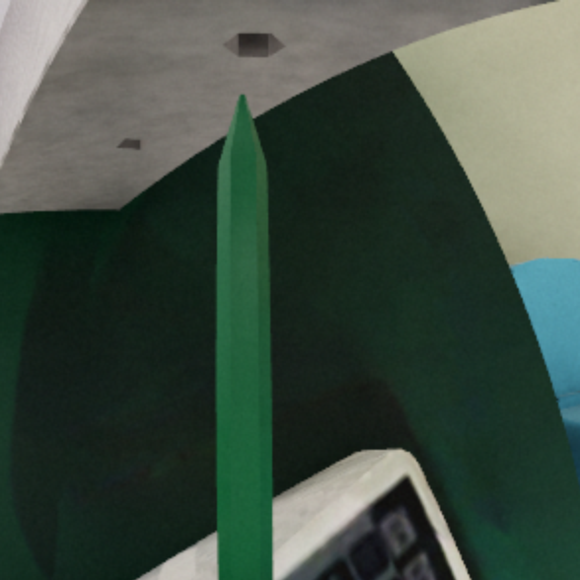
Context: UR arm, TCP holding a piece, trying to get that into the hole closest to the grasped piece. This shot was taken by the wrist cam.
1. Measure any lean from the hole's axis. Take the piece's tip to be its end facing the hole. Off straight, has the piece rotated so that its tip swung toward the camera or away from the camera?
Away from the camera
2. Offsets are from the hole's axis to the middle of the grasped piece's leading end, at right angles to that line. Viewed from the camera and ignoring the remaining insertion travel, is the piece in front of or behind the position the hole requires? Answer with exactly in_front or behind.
behind
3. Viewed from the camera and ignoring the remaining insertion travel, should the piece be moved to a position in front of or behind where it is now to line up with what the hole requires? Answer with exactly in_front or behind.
in_front
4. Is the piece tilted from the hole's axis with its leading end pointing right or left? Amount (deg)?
right, 0.2°
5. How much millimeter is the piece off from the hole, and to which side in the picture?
2 mm to the left
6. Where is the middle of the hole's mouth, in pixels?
[254, 45]
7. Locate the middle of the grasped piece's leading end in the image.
[242, 95]
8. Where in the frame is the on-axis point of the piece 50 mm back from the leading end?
[243, 355]
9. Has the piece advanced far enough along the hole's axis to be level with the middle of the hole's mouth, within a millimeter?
no
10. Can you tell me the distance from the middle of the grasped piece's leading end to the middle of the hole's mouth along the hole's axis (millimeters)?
10 mm
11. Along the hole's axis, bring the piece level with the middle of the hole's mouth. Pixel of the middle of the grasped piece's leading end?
[241, 52]
